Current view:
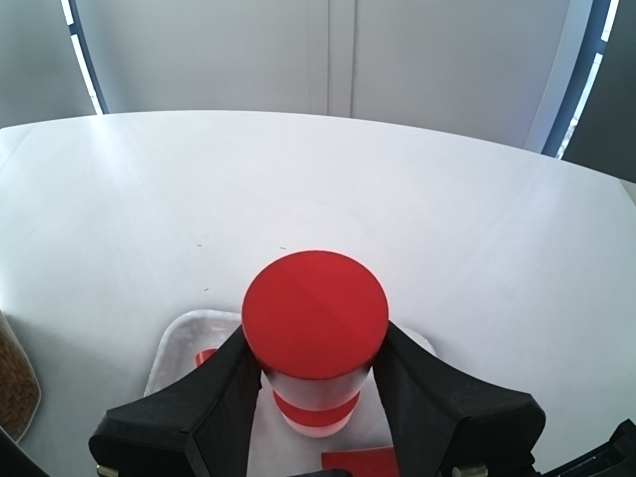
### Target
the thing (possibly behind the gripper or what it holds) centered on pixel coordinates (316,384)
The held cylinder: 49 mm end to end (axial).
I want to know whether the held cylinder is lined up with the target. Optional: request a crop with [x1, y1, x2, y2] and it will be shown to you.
[220, 297, 400, 477]
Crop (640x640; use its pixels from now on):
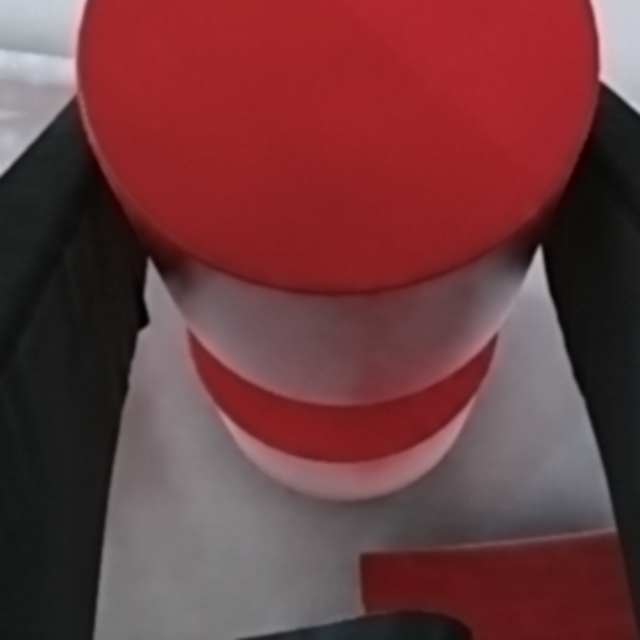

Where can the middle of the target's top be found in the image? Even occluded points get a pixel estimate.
[341, 310]

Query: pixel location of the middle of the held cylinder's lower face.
[344, 227]

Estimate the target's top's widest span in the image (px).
315 px

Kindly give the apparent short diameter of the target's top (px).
291 px

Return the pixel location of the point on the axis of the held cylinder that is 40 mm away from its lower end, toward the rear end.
[338, 84]

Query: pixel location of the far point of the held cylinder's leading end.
[338, 64]

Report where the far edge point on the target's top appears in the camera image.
[336, 167]

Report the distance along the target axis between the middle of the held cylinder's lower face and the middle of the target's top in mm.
28 mm

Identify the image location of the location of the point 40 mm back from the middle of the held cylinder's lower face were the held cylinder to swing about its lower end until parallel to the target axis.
[340, 78]

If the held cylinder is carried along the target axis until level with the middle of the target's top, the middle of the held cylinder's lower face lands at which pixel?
[346, 292]

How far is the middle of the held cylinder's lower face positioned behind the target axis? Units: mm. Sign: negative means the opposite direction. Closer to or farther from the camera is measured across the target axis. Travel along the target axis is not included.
3

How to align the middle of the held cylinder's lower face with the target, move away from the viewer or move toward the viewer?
Toward

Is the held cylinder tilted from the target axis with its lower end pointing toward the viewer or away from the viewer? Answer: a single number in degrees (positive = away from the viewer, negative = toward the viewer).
1
